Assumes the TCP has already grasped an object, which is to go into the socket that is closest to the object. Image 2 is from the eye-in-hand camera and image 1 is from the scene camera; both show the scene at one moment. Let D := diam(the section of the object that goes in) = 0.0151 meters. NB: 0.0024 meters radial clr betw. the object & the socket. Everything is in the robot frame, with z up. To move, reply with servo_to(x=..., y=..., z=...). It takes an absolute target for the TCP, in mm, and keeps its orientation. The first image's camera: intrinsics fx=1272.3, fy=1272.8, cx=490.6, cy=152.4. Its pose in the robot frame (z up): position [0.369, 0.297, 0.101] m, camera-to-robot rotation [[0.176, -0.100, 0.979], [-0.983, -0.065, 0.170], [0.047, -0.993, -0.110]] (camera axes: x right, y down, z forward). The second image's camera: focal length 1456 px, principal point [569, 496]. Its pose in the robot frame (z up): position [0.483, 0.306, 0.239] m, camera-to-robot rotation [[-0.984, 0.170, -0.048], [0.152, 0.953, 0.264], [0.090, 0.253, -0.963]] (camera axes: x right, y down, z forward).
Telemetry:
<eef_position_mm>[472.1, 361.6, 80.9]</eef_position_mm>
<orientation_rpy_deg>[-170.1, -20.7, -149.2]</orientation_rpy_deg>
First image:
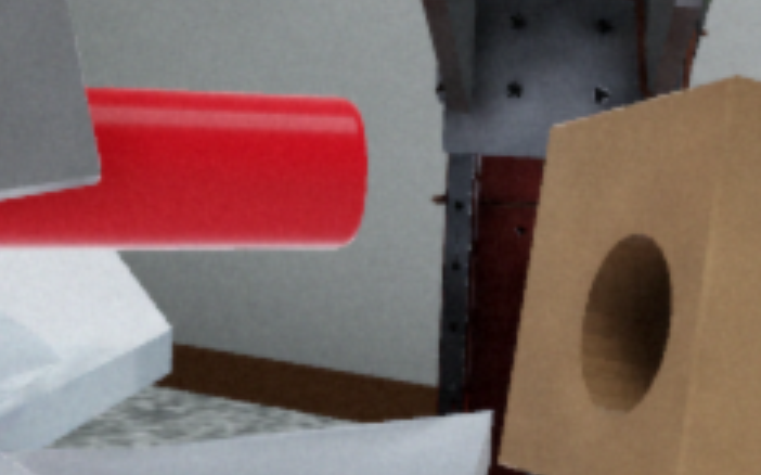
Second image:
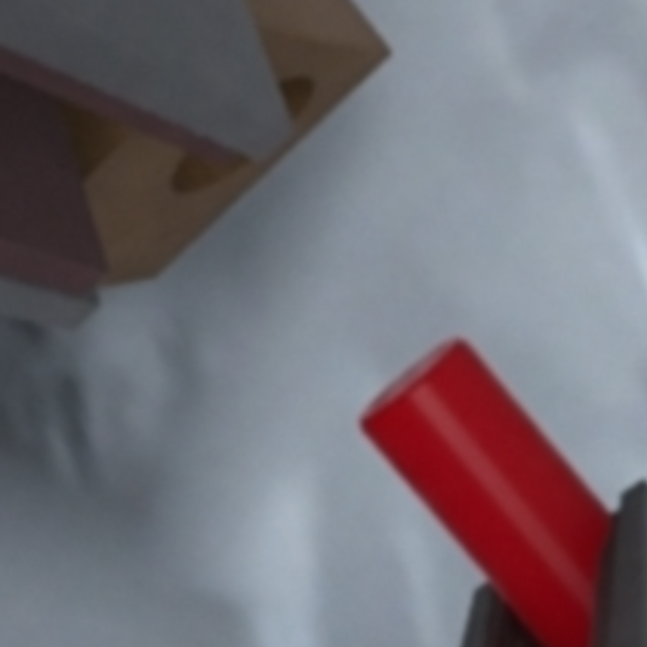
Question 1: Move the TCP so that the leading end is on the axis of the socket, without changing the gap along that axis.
servo_to(x=469.9, y=362.6, z=71.5)
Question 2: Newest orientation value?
[-170.1, -20.7, -149.2]
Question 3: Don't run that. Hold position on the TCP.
servo_to(x=472.1, y=361.6, z=80.9)
